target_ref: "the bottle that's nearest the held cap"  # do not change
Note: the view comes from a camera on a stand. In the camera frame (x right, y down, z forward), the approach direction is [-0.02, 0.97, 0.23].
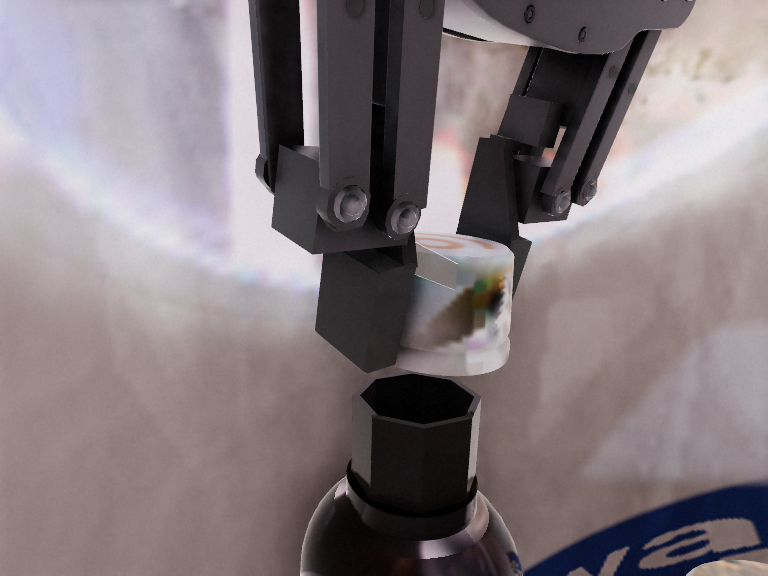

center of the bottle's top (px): (418, 395)
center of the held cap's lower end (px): (430, 343)
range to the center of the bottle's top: 10.7 cm
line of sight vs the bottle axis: 65°
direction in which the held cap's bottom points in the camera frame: [-0.06, 0.96, 0.26]
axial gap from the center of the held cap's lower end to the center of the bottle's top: 0.0105 m
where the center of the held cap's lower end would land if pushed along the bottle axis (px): (427, 391)
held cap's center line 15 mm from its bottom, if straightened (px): (433, 271)
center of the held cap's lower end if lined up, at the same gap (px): (420, 347)

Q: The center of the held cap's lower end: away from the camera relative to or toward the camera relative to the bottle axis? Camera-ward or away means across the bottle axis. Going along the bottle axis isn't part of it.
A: away

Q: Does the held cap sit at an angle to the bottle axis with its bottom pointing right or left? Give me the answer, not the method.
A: left

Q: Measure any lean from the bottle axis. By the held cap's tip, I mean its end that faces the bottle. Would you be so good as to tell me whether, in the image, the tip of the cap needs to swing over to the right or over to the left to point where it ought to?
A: It needs to swing 2° over to the right.

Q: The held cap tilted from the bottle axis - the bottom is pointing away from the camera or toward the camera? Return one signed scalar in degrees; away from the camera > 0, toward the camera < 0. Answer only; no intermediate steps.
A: 2
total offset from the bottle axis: 0.0033 m
